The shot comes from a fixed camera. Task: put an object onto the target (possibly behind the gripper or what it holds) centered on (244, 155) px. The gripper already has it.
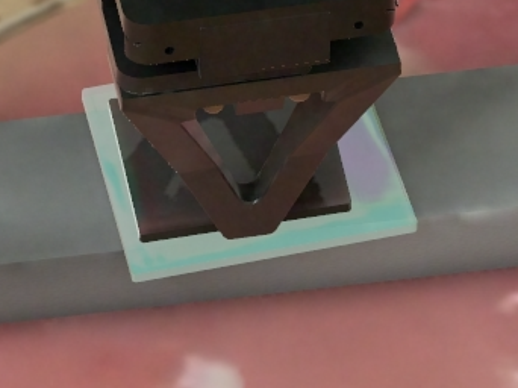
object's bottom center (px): (231, 158)
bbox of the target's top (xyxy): [74, 40, 419, 275]
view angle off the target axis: 44 degrees
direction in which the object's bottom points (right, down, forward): [0.03, 0.72, 0.69]
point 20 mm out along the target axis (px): (244, 100)
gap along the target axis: 11 mm
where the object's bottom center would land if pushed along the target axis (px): (231, 189)

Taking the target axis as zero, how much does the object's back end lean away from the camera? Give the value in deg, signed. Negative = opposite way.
0

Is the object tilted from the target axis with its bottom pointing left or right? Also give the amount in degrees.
0 degrees

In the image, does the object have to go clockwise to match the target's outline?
No.

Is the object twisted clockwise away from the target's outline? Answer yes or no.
Yes

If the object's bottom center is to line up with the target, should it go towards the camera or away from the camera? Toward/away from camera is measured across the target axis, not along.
away

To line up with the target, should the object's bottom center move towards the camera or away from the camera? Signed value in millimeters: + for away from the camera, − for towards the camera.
12

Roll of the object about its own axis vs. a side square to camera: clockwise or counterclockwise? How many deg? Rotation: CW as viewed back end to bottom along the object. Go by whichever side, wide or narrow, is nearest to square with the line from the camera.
counterclockwise, 11 degrees
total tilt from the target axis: 0 degrees
